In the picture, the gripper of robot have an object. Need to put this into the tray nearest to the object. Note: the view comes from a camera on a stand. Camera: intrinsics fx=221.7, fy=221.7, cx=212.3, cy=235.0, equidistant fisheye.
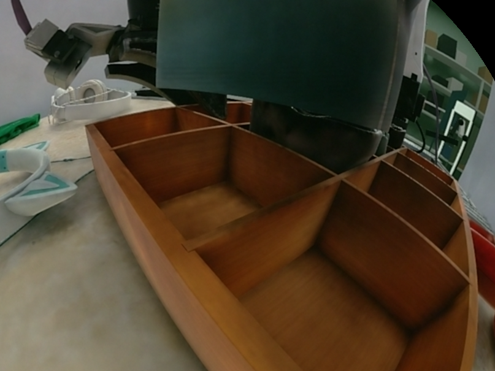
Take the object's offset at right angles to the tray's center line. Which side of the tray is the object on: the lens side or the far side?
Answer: the lens side
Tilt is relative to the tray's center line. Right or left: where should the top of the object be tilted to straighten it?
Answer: left
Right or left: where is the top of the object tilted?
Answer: right
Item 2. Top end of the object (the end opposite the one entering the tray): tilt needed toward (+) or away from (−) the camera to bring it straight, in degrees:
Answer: 4°
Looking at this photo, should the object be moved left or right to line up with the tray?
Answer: It should be moved left.
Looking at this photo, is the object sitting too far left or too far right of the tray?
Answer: It's sitting too far right.
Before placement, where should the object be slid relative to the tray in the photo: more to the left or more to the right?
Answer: It should be slid more to the left.
